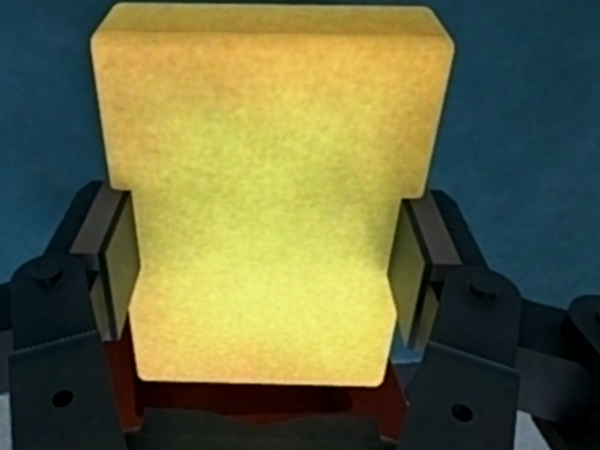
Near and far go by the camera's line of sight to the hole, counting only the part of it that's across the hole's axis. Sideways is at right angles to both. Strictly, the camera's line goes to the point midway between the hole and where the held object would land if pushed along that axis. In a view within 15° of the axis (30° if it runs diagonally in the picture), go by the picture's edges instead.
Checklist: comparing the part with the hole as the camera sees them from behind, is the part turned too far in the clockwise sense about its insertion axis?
Yes
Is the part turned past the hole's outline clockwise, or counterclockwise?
clockwise
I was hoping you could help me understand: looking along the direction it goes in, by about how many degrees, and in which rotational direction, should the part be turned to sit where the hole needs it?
13° counterclockwise
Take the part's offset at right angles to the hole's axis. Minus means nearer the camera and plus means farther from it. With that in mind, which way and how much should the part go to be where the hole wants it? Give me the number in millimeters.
+1.2 mm
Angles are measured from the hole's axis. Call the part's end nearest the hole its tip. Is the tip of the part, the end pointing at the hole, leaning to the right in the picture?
Yes
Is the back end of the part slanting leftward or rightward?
It slants leftward.
